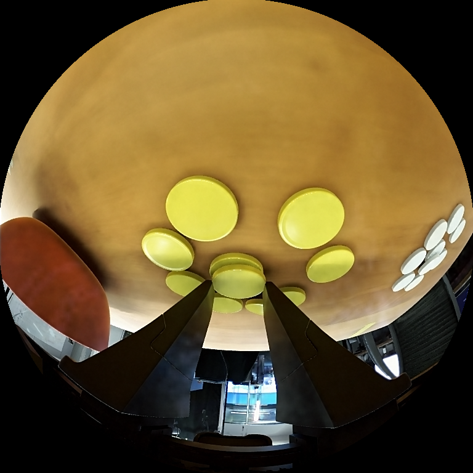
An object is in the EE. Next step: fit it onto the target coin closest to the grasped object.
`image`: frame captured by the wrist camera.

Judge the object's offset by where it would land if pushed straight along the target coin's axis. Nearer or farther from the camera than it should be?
farther
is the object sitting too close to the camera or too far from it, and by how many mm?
too far from the camera, 2.8 mm
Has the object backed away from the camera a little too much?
Yes
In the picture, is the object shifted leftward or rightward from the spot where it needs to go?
It's shifted rightward.
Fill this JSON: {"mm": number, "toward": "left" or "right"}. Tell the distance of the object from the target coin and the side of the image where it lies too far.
{"mm": 1.7, "toward": "right"}
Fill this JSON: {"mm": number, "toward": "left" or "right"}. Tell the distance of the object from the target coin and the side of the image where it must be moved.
{"mm": 1.7, "toward": "left"}
